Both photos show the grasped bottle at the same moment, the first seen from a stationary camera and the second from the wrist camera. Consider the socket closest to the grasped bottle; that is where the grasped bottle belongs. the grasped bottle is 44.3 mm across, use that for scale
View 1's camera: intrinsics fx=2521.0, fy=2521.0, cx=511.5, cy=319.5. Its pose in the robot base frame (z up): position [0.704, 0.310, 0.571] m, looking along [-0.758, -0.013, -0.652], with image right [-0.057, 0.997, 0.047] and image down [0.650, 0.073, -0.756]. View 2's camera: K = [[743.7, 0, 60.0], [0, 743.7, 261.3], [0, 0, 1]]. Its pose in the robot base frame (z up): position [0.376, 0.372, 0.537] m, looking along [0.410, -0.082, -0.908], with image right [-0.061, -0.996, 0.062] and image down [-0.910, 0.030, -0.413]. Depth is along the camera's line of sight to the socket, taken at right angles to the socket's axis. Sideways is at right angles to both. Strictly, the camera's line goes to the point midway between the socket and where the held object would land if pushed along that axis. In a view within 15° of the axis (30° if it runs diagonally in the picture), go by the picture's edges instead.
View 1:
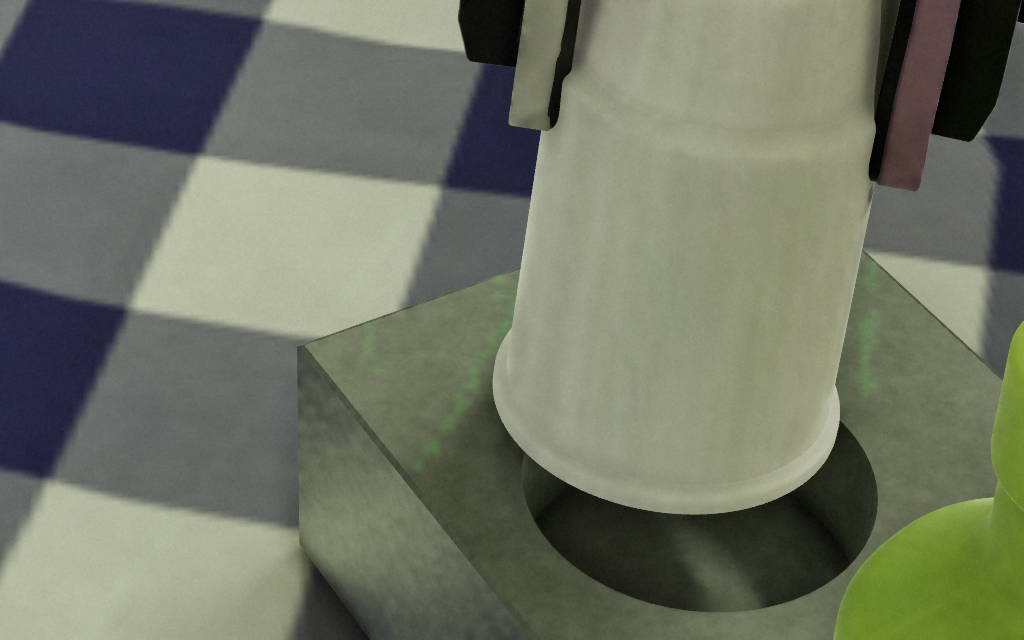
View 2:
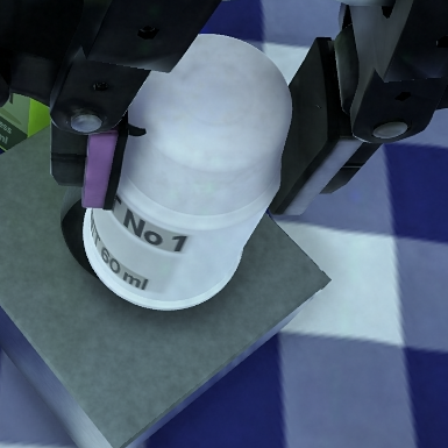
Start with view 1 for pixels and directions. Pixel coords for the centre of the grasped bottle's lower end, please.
(664, 400)

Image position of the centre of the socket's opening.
(699, 480)

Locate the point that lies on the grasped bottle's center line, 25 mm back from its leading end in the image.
(692, 241)

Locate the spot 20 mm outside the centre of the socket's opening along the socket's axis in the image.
(715, 362)

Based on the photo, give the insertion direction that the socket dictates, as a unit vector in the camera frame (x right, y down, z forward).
[-0.05, 0.76, 0.65]

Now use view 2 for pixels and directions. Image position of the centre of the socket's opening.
(138, 219)

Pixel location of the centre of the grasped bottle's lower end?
(162, 234)

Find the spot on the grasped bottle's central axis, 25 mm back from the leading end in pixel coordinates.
(177, 195)

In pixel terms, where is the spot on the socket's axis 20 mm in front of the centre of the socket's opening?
(150, 184)

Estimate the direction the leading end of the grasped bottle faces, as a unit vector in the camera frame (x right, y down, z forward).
[-0.02, 0.35, 0.94]

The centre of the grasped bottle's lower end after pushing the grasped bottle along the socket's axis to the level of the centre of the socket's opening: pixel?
(158, 243)

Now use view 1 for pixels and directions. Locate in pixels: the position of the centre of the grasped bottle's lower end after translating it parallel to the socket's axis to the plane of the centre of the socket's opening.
(660, 434)

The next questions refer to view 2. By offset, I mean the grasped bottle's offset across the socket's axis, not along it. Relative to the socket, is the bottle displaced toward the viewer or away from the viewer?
Toward the viewer

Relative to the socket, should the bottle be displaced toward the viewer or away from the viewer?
Away from the viewer

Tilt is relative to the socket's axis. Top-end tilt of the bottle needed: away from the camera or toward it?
The top end needs tilting 5° away from the camera.

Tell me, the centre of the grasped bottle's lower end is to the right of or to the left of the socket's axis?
right

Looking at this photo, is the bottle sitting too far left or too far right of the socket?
It's sitting too far right.

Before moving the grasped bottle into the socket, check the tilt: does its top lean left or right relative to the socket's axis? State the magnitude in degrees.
1° left

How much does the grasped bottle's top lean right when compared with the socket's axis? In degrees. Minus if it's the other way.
-1

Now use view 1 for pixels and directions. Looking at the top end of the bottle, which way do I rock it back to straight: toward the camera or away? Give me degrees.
Toward the camera, 4°

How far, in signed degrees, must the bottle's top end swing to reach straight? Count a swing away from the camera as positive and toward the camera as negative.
-4°
